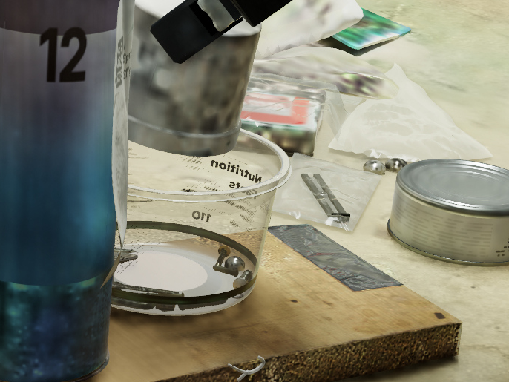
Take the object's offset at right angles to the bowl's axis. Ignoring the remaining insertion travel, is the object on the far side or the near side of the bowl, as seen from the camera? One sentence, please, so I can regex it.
It is on the near side.
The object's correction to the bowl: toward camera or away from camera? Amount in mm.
Away from camera, 10.2 mm.
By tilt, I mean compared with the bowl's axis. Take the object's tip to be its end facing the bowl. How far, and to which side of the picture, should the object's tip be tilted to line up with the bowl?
8.9° to the right
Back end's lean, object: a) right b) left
a
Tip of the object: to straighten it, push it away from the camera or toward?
Toward
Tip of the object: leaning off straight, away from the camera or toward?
Away
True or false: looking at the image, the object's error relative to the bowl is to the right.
False
